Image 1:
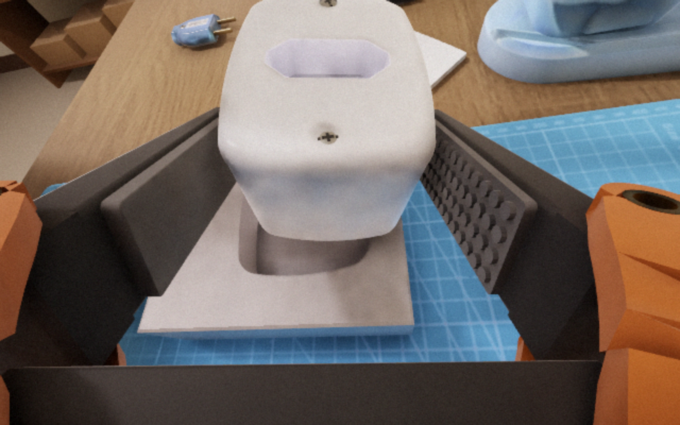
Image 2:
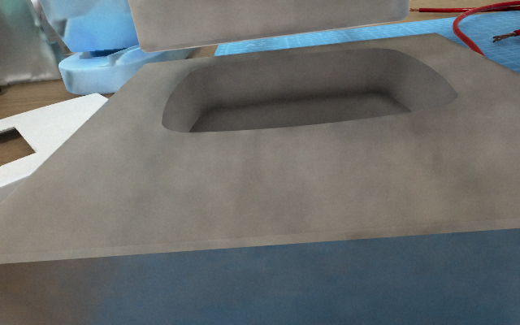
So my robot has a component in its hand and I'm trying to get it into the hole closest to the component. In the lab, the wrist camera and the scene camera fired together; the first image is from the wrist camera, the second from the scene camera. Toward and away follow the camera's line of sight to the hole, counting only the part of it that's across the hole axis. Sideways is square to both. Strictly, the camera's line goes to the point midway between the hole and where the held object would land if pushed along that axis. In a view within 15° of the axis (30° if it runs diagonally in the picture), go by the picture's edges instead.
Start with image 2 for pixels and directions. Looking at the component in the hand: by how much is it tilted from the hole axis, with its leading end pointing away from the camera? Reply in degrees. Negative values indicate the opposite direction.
-12

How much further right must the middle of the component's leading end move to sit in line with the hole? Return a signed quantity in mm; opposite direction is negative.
7.7

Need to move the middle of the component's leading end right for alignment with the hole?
Yes

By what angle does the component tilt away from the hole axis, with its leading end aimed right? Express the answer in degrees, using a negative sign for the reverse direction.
1

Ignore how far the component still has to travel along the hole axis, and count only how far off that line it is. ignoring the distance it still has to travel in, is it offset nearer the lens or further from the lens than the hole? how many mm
further from the lens, 14.1 mm

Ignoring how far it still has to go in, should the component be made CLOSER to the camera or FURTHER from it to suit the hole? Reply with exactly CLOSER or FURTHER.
CLOSER
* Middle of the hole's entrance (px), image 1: (304, 190)
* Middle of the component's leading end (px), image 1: (329, 159)
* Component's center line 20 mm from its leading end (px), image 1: (328, 125)
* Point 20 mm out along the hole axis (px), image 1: (290, 164)
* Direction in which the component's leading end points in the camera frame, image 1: [-0.03, 0.49, 0.87]
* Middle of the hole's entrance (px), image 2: (297, 81)
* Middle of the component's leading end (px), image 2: (271, 37)
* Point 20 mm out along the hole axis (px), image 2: (294, 13)
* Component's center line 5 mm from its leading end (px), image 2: (269, 21)
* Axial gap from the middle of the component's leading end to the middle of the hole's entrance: 11.0 mm
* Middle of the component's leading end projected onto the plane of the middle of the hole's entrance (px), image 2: (273, 70)
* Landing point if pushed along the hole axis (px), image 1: (334, 174)

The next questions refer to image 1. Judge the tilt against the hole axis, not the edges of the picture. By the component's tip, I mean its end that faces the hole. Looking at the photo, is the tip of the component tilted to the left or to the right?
To the left.
